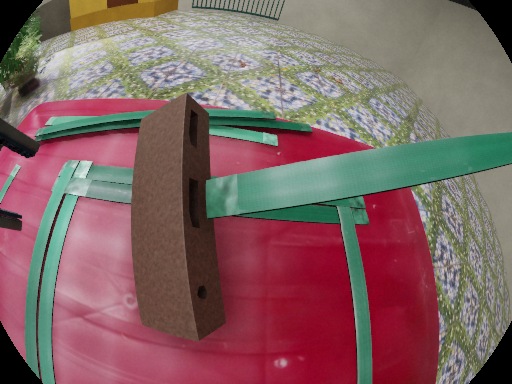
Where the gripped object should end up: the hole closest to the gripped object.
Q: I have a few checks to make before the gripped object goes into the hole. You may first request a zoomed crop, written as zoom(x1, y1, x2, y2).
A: zoom(160, 90, 400, 330)
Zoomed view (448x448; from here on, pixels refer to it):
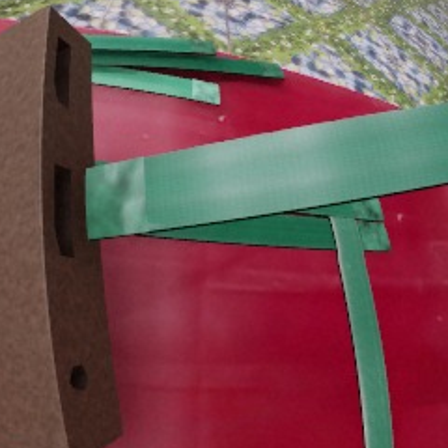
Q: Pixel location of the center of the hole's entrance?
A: [63, 210]
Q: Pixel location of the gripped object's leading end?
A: [87, 203]
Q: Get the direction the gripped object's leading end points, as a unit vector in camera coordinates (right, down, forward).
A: [-0.94, 0.16, 0.30]
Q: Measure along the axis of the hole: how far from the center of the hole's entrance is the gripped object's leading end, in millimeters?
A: 7 mm
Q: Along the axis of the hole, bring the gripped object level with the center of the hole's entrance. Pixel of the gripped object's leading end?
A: [63, 209]
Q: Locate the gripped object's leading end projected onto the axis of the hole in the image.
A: [87, 204]
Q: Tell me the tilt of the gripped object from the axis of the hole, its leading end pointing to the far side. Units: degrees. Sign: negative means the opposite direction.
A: -1
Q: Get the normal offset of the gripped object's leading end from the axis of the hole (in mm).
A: 0 mm
